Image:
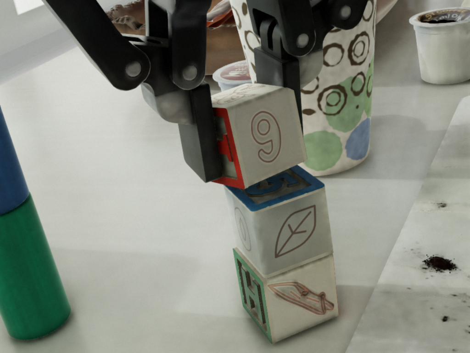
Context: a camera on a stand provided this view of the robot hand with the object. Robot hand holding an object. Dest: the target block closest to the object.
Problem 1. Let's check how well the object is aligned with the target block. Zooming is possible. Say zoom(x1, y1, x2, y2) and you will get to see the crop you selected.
zoom(110, 20, 340, 250)
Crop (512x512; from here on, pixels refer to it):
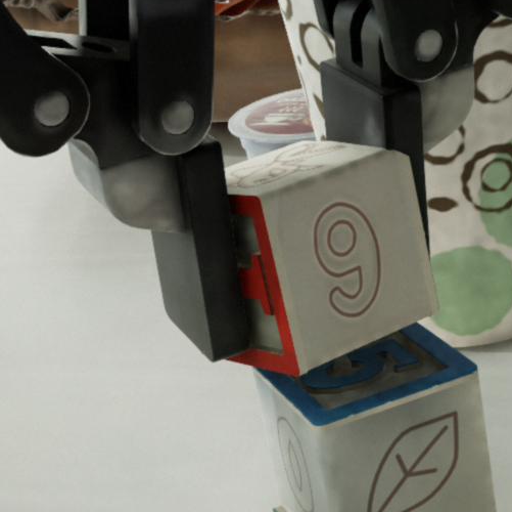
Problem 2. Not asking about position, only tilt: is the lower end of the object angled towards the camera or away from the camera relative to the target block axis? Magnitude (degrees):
towards, 9 degrees
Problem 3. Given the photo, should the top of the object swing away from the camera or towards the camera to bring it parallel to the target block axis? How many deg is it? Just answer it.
towards, 9 degrees
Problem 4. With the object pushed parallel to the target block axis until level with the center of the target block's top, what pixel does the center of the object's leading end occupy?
(322,355)
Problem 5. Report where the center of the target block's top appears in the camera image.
(360,362)
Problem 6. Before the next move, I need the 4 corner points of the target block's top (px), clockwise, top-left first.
(247,358), (400,307), (481,366), (314,425)
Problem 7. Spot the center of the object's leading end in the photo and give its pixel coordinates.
(318,334)
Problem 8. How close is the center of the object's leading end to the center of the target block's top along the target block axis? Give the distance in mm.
4 mm
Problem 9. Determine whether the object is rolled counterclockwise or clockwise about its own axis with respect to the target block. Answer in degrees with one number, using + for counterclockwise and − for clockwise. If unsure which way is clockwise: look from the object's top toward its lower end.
15
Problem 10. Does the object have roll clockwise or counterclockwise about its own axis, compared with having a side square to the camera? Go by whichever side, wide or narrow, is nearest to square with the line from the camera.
counterclockwise
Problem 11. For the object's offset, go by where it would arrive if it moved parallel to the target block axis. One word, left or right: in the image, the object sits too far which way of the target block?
left
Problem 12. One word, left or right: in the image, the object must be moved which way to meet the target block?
right
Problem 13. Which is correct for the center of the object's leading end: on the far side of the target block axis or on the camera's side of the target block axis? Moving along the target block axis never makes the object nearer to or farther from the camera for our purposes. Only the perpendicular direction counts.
far side
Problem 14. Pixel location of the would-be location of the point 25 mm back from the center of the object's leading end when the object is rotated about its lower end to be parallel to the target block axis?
(295,197)
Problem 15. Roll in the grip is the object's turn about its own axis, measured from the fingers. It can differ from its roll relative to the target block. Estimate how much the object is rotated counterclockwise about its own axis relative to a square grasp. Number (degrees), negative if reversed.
12
